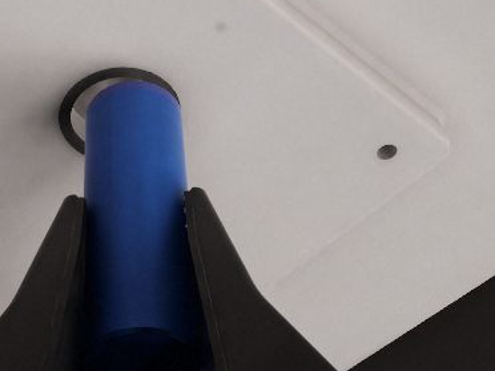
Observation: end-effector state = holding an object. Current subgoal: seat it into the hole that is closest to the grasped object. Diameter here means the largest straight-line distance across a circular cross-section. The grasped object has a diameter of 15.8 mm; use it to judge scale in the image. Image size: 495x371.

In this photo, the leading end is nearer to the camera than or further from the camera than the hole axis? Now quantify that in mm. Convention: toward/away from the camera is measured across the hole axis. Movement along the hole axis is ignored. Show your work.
Leading end at [133, 116], hole at [119, 116]
Gap along the axis ≈ 6.2 mm
Pushed straight in, it lands at [130, 93]
Its miss has a component of 22.0 px nearer to the camera
Scale that way ≈ 4.52 px/mm
Offset = 22.0 / 4.52 = 4.9 mm
Final answer: 4.9 mm nearer

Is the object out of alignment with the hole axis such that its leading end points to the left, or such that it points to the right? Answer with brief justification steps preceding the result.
Leading end at [133, 116]
30 mm back along its center line: [137, 253]
If it were straight, that would be at [152, 250]
The difference has a component of 15.5 px to the left
At about 7.03 px/mm, that's 15.5 / 7.03 = 2.2 mm
Its back end leans asin(2.2 / 30) = 4° that way, so its leading end points to the right
Final answer: Right

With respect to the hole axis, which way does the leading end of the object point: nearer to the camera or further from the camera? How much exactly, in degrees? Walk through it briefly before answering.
Leading end at [133, 116]
30 mm back along its center line: [137, 253]
If it were straight, that would be at [152, 250]
The difference has a component of 1.6 px further from the camera
At about 4.73 px/mm, that's 1.6 / 4.73 = 0.3 mm
Its back end leans asin(0.3 / 30) = 1° that way, so its leading end points nearer to the camera
Final answer: 1° nearer
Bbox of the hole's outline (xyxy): [70, 77, 168, 153]
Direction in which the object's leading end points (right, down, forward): [-0.01, -0.68, 0.73]
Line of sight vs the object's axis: 41°
